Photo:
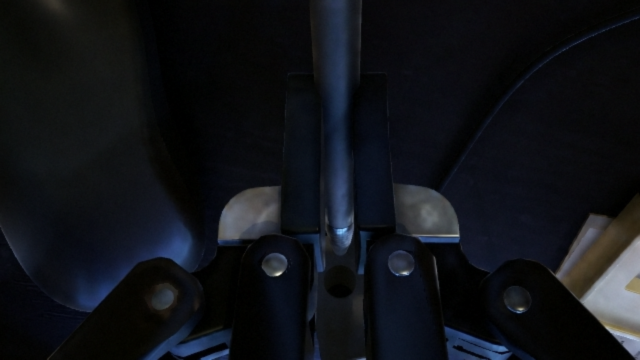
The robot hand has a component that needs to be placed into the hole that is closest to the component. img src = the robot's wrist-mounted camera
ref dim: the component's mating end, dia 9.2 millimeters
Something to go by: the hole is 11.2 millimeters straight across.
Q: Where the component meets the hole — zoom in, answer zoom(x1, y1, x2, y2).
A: zoom(260, 190, 390, 320)
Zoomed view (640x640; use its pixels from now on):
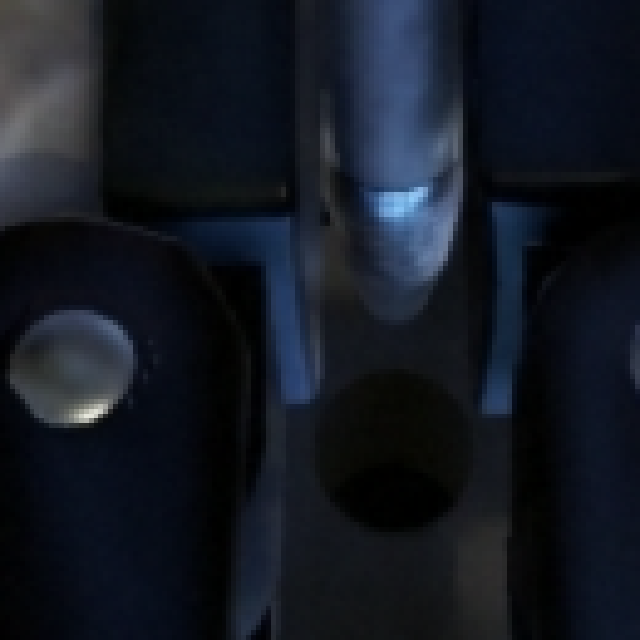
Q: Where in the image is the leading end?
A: (395, 294)
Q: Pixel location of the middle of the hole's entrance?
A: (393, 450)
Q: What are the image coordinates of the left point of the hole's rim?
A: (312, 450)
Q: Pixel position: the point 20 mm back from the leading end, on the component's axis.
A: (392, 134)
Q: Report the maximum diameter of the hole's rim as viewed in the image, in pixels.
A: 162 px
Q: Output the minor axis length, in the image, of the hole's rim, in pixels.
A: 159 px
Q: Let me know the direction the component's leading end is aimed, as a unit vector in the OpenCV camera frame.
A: [0.04, 0.55, 0.83]
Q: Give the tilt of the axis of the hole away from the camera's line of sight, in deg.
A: 12°
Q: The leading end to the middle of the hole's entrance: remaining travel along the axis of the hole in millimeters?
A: Hard to tell from nearly end-on: probably 6 to 28 mm. A look from the side would settle it.
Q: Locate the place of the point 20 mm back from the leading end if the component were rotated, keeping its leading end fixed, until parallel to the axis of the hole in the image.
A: (397, 202)
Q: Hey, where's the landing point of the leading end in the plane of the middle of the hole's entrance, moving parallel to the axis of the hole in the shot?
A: (392, 382)
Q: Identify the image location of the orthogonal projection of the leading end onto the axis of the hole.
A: (396, 368)
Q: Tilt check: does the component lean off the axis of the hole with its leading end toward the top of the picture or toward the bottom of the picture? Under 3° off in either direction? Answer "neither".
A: down
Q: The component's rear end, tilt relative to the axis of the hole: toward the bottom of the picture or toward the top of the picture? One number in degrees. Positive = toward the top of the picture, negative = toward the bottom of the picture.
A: 12
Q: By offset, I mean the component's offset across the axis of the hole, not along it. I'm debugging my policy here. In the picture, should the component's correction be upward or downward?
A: Downward
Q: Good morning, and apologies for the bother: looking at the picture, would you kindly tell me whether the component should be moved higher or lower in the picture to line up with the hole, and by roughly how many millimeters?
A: Lower, by 5 mm
